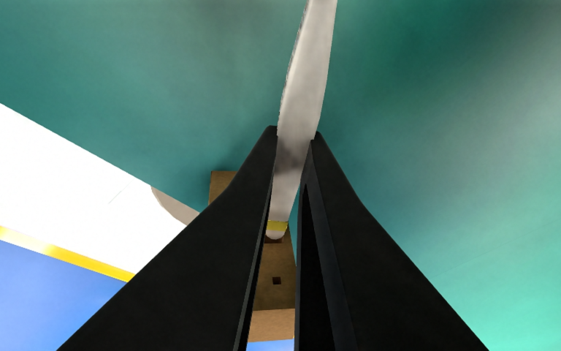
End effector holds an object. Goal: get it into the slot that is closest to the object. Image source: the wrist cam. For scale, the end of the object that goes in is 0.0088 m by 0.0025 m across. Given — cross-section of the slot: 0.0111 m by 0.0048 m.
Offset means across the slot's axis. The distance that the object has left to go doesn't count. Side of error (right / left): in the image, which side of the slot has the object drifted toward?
Right
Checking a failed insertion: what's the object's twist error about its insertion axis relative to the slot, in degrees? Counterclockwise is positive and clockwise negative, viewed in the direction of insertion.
-9°
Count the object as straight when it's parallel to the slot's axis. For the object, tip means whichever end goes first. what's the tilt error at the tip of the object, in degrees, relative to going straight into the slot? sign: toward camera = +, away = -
-15°
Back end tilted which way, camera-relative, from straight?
Toward the camera.
